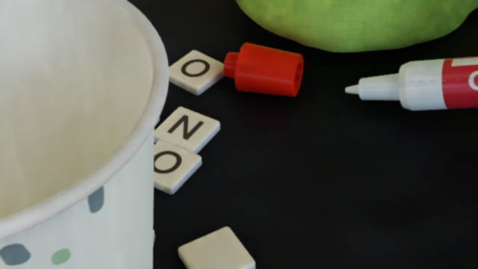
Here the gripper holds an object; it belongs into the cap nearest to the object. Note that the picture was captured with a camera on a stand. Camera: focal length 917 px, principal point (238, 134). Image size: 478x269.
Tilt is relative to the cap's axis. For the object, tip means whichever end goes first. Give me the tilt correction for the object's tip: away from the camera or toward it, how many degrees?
Toward the camera, 11°
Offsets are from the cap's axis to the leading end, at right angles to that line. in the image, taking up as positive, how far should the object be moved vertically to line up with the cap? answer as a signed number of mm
+2.5 mm
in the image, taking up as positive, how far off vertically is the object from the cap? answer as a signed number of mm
-2.5 mm
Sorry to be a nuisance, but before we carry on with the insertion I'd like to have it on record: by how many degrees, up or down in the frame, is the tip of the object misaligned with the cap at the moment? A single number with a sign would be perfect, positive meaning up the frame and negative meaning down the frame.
-12°
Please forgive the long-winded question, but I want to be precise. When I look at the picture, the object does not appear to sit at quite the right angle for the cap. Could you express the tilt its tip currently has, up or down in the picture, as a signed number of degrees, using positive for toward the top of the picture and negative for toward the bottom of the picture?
-12°
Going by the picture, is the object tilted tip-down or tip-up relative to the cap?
tip-down
